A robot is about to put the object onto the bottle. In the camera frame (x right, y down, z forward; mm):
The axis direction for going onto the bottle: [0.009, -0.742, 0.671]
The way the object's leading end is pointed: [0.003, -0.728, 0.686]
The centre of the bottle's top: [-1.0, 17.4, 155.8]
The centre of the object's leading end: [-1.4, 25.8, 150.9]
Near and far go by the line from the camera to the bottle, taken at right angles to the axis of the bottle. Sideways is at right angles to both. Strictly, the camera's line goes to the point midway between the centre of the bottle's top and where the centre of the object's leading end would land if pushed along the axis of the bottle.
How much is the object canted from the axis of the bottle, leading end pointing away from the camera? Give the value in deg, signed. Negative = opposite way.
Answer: 1
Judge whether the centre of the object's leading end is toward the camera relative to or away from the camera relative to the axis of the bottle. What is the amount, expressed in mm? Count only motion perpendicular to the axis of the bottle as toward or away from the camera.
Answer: away, 2.0 mm
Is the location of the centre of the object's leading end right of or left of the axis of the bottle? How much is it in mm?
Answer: left, 0.2 mm
